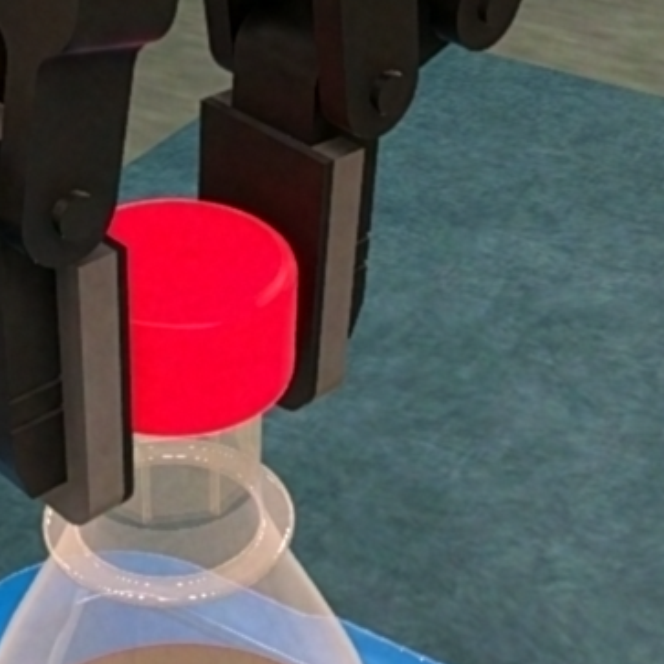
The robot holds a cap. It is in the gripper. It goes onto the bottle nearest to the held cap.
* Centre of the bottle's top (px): [165, 384]
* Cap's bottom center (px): [174, 370]
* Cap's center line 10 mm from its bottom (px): [174, 303]
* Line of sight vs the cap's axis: 54°
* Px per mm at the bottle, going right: 8.1
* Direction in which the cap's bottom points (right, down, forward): [-0.02, 0.81, 0.59]
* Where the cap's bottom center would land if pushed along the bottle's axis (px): [175, 377]
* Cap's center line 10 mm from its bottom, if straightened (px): [173, 302]
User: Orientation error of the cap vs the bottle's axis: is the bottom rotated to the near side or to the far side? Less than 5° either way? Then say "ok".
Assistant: ok
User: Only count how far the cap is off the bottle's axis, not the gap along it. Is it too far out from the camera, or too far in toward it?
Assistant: Too far out from the camera, 1.4 mm.
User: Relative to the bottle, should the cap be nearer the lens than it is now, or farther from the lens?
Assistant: Nearer
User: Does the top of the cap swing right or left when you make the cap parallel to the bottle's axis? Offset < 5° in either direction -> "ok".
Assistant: ok
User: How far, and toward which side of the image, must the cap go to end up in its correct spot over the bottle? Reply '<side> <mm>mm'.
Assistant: left 1.2mm
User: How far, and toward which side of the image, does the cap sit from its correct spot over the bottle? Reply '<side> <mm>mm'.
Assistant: right 1.2mm
